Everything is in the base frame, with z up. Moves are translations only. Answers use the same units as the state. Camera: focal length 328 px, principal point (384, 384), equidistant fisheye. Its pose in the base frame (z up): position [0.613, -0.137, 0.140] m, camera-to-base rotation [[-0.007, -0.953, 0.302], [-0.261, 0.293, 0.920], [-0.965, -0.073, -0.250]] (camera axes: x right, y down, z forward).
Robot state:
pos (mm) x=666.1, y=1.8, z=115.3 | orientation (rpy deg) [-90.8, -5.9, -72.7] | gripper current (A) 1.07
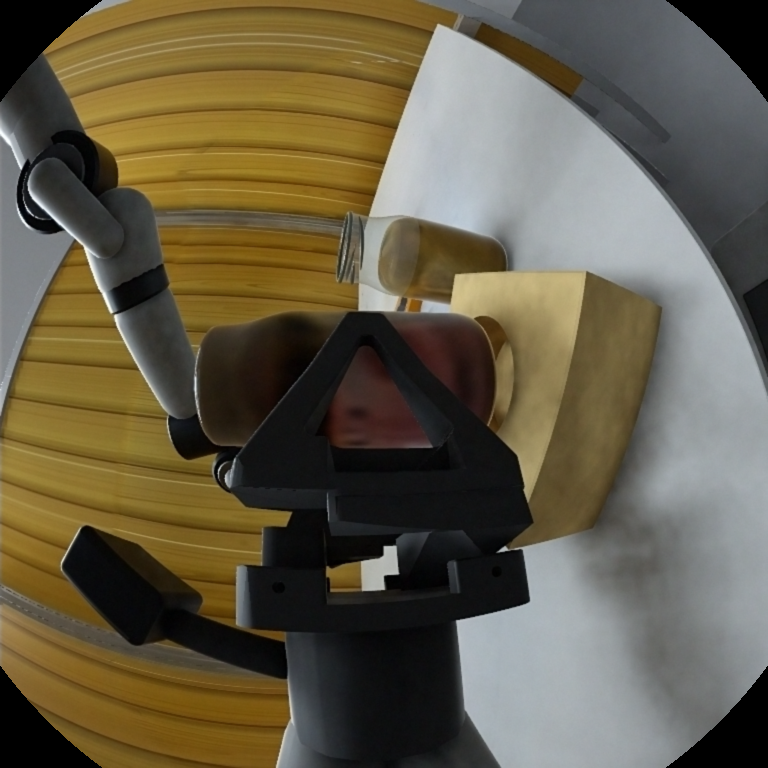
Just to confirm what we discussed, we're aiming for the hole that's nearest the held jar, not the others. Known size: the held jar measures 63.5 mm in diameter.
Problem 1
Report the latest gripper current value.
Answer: 1.07 A

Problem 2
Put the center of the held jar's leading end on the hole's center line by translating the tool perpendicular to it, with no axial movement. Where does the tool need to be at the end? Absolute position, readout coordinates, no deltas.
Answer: x=667.7, y=6.3, z=115.3

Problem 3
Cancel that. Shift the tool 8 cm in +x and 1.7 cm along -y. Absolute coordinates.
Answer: x=746.1, y=-15.2, z=115.3
